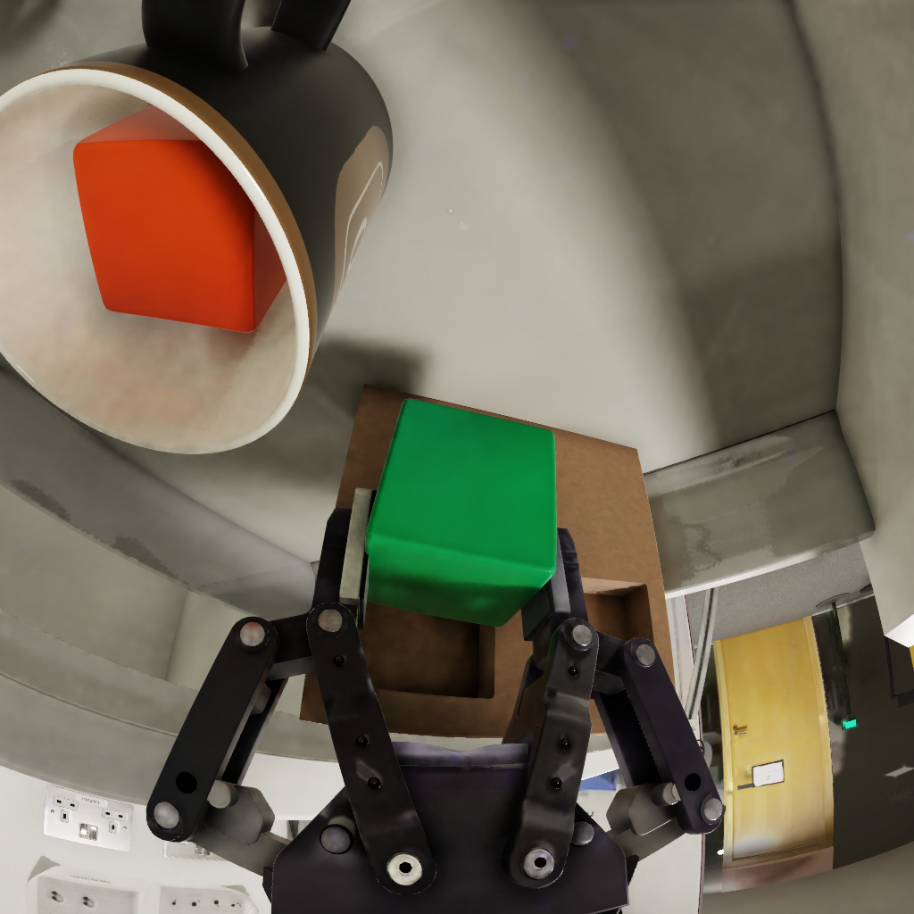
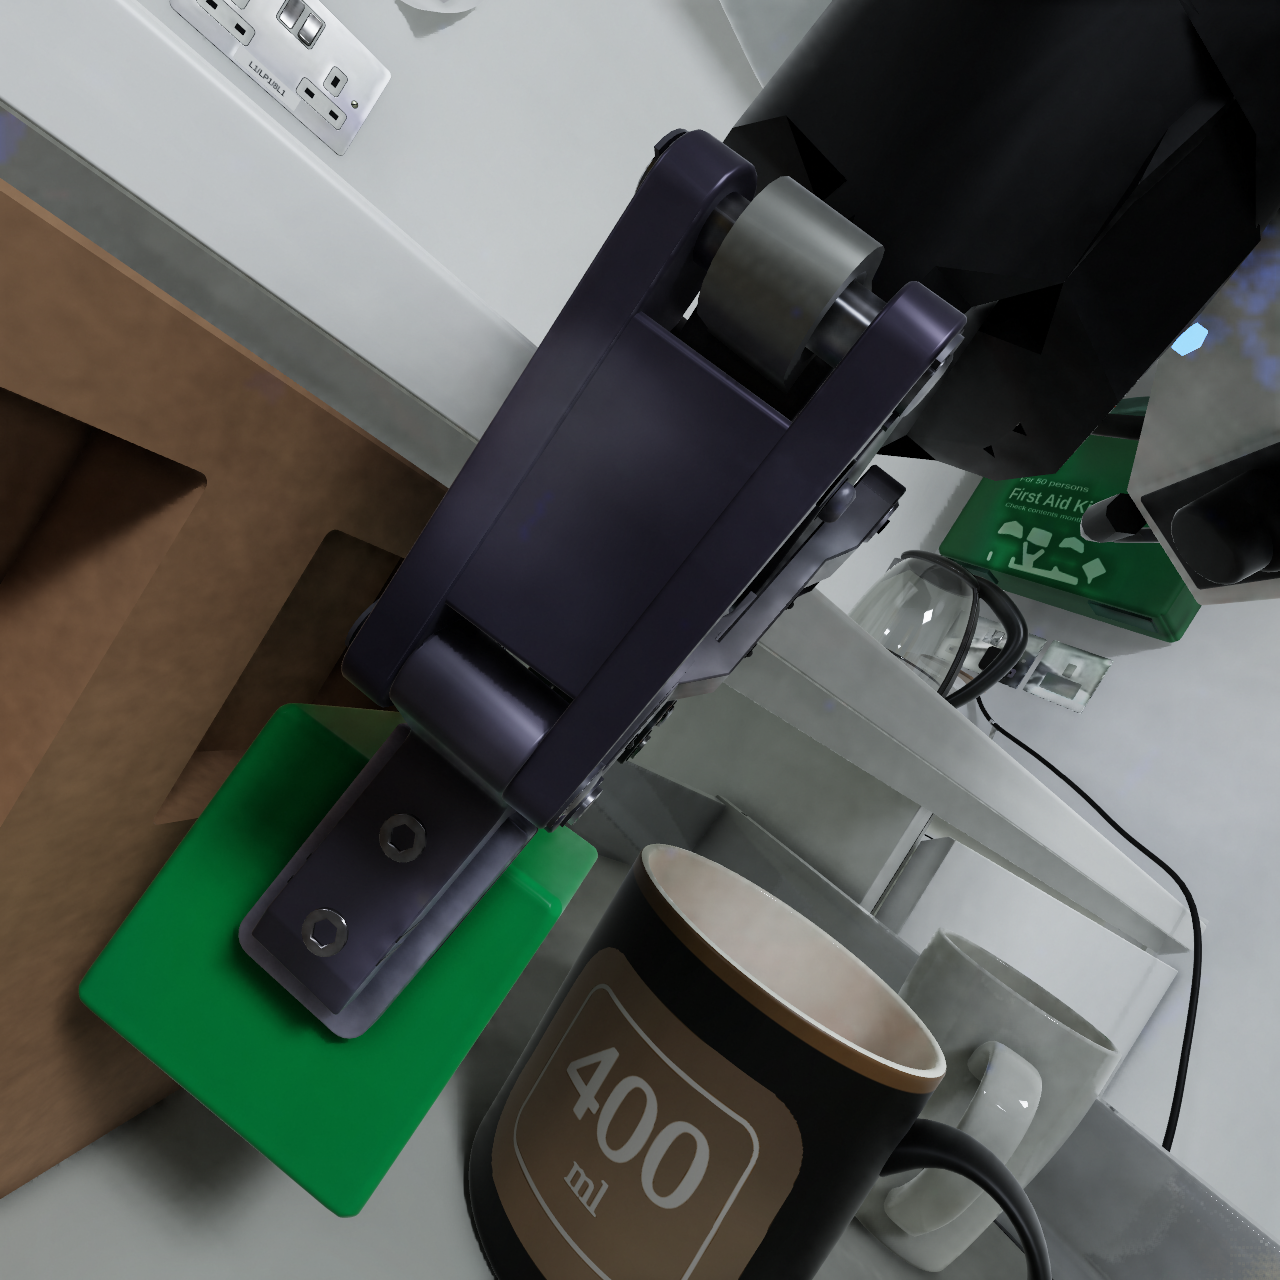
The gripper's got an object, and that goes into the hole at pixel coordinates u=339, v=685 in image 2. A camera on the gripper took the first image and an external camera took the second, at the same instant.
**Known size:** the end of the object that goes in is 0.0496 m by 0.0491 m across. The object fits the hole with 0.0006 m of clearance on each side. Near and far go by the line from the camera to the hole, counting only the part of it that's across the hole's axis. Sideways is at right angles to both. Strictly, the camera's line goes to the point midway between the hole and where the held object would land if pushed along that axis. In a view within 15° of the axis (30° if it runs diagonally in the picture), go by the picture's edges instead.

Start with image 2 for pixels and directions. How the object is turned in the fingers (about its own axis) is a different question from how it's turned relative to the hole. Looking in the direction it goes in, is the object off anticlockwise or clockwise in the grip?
clockwise
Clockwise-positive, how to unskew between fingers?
-7°
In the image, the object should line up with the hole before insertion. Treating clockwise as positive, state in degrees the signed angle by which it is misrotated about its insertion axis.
+5°
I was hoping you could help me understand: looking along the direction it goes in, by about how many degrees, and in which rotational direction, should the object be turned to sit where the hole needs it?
5° counterclockwise
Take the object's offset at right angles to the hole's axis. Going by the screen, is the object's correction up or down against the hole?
The correction is up on the screen.
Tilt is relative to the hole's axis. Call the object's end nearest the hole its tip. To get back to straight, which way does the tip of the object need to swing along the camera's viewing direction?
Away from the camera
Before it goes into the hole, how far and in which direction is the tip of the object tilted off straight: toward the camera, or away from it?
6° toward the camera
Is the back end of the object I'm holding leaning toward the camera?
No.
